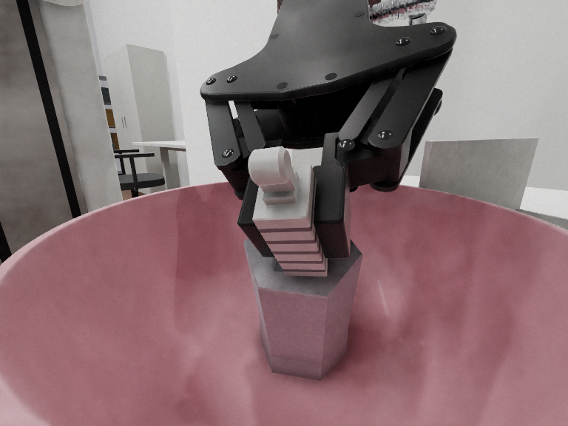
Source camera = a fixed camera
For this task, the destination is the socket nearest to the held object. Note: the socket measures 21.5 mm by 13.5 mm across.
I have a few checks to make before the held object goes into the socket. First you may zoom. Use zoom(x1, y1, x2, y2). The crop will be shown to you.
zoom(150, 40, 470, 360)
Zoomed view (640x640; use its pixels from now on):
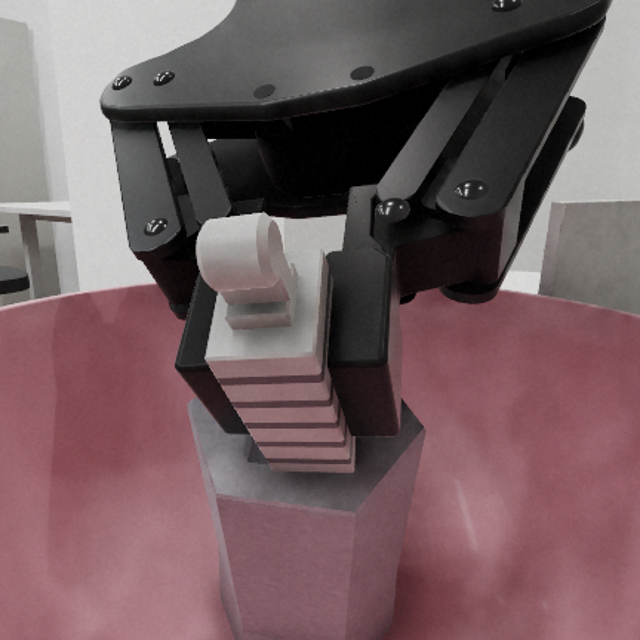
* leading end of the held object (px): (316, 408)
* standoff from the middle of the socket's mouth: 4.9 mm
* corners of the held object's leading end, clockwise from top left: (285, 354), (358, 350), (354, 473), (272, 471)
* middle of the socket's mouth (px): (301, 414)
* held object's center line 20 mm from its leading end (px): (283, 339)
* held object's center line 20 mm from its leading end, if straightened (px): (317, 300)
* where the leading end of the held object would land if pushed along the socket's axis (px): (316, 429)
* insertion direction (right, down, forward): [0.06, 0.77, 0.64]
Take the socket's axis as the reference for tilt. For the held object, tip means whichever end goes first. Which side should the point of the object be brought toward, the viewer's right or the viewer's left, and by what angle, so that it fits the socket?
The viewer's left, 12°
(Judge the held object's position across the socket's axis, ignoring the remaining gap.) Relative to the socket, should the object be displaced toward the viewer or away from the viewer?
Away from the viewer
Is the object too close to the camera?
Yes.
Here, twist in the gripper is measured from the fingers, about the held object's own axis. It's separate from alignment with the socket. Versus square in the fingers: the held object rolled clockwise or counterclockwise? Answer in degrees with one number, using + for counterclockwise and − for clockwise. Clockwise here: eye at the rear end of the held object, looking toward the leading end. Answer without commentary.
1
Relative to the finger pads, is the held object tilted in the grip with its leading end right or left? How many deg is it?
0°
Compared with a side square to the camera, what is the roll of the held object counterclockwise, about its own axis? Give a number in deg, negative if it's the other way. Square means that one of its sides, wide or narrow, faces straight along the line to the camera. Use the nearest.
-27
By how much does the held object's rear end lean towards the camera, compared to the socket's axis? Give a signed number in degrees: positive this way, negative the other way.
18
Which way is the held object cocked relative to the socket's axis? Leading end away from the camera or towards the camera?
away
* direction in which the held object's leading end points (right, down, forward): [0.28, 0.51, 0.81]
